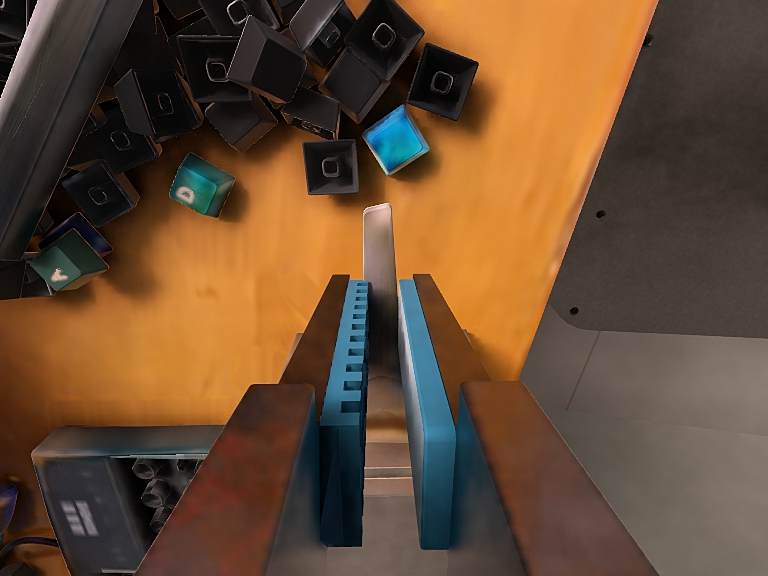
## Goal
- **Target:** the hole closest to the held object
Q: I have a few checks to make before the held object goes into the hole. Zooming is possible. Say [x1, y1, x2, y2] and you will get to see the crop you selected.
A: [190, 90, 660, 560]
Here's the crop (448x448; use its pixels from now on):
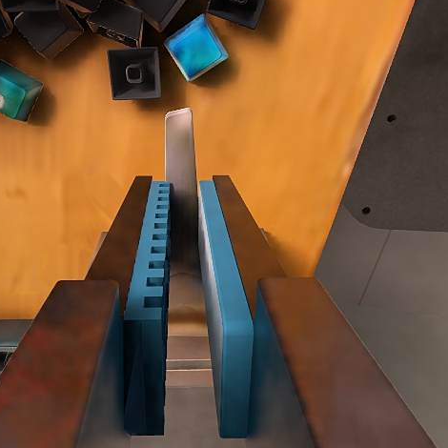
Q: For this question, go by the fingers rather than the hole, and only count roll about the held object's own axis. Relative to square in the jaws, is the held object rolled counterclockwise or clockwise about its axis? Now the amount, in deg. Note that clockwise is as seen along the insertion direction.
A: 0 deg
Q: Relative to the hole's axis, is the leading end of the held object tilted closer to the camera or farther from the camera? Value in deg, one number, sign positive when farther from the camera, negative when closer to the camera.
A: 1
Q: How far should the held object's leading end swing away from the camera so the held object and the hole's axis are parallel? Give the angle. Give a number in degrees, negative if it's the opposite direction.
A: -1
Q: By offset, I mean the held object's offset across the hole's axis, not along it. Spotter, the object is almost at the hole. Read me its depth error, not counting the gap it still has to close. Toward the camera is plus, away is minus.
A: +1.5 mm
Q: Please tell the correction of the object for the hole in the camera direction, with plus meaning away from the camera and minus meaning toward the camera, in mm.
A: +1.5 mm
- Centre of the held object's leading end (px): [185, 335]
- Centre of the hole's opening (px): [185, 365]
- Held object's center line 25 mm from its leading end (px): [184, 256]
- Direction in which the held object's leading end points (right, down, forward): [0.01, 0.90, 0.43]
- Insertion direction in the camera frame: [0.03, 0.91, 0.41]
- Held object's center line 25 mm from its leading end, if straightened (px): [183, 254]
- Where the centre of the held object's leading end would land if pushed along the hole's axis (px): [187, 369]
